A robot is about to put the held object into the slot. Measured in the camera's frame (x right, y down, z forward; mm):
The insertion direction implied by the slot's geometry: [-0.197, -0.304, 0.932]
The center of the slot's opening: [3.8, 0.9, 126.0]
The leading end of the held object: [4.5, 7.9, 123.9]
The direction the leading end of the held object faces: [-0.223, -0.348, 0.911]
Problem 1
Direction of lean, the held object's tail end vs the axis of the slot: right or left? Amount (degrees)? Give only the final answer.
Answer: Right, 2°
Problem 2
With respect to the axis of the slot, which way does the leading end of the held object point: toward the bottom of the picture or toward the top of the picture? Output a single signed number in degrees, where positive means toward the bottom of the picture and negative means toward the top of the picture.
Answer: -3
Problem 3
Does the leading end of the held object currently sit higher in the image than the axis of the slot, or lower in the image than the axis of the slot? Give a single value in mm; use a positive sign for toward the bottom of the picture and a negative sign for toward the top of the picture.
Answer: +6.1
